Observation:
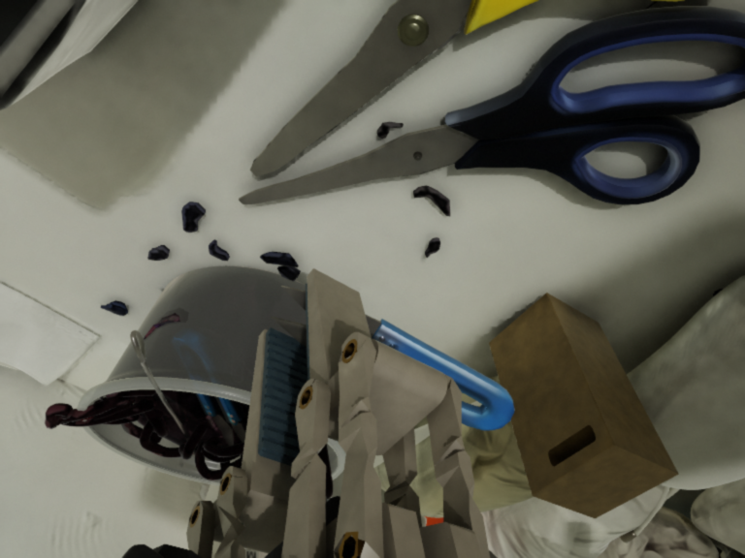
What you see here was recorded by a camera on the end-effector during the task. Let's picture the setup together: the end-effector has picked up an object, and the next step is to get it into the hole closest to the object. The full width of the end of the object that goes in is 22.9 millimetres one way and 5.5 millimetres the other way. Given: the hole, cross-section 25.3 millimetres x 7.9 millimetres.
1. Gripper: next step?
Tilt the object's back end 4 degrees down in the image and 10 degrees closer to the camera, pivoting on its leading end. Turn it 11 degrees clockwise, as seen from its back end. Shift the object 3 mm closer to the camera. Then guide it straight in.
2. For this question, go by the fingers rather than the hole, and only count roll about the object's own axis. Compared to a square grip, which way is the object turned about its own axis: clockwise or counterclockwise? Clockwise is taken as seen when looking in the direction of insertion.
counterclockwise
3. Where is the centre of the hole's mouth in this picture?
(571, 446)
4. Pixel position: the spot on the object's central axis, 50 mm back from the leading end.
(407, 365)
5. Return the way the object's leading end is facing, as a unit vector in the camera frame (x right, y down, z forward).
[0.85, 0.47, 0.21]
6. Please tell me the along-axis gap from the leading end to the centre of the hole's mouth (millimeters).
34 mm
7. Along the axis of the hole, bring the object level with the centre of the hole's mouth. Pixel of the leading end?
(566, 443)
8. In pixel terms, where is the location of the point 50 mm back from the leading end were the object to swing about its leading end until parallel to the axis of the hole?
(412, 377)
